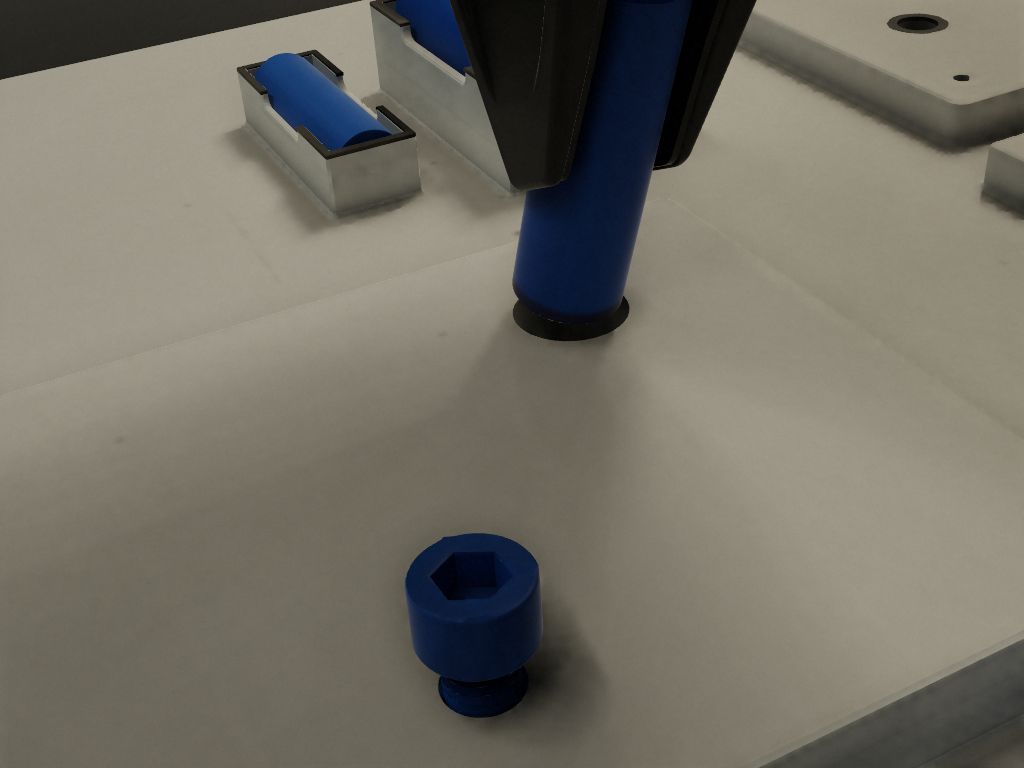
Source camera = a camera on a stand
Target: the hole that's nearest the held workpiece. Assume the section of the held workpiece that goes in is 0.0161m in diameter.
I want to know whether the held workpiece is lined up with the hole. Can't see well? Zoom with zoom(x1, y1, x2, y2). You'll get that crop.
zoom(250, 0, 840, 590)
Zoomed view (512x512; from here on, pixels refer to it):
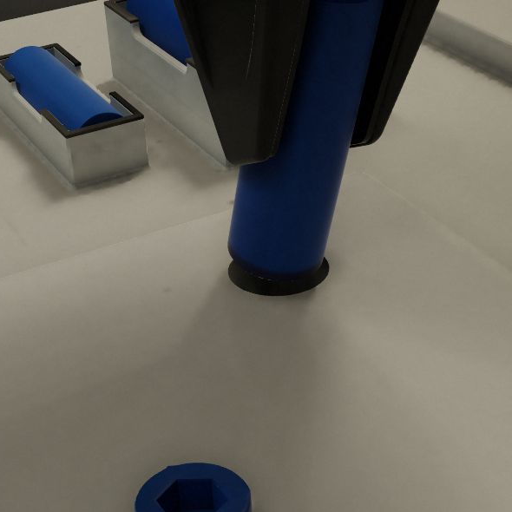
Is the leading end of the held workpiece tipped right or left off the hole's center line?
Left
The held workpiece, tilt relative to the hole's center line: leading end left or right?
Left
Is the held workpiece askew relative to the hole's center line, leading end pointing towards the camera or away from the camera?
Away
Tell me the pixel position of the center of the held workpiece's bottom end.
x=275, y=251
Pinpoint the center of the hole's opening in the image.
x=278, y=268
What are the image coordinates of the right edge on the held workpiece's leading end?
x=322, y=256
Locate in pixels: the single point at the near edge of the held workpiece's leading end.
x=274, y=283
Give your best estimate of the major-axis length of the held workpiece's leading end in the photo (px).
97 px
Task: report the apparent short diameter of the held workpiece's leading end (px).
60 px
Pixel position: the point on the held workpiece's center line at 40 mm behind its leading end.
x=319, y=36
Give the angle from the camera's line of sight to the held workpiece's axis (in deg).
52°
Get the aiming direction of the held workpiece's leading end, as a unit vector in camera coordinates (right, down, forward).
[-0.13, 0.72, 0.68]
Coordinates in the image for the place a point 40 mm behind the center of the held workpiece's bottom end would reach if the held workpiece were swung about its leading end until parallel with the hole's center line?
x=264, y=17
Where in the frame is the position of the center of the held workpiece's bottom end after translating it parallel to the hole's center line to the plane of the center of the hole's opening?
x=275, y=268
